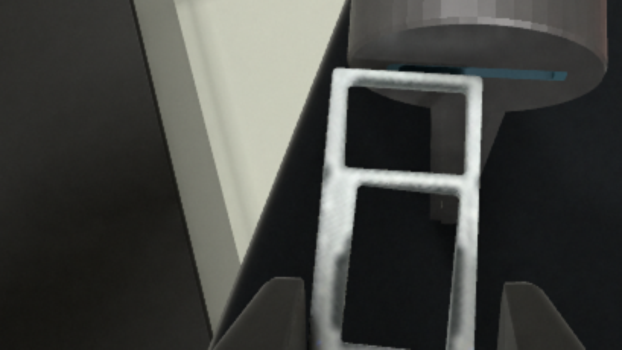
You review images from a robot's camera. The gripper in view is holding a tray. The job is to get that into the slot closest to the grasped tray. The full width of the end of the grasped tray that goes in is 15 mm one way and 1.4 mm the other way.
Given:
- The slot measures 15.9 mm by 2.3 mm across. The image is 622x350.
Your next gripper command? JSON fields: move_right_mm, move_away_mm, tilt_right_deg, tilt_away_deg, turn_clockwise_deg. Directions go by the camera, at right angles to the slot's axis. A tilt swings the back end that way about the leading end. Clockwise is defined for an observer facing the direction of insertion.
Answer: {"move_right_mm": 6.9, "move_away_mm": 5.2, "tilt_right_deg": 0, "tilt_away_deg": -2, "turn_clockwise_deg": -5}
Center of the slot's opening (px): [476, 72]
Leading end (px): [407, 72]
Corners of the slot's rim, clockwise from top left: [399, 64], [555, 72], [552, 79], [398, 72]
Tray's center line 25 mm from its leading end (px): [395, 335]
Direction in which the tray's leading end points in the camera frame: [0.04, -0.93, 0.35]
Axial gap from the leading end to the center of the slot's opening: 2.1 mm
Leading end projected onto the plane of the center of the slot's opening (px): [408, 51]
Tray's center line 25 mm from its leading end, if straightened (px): [395, 334]
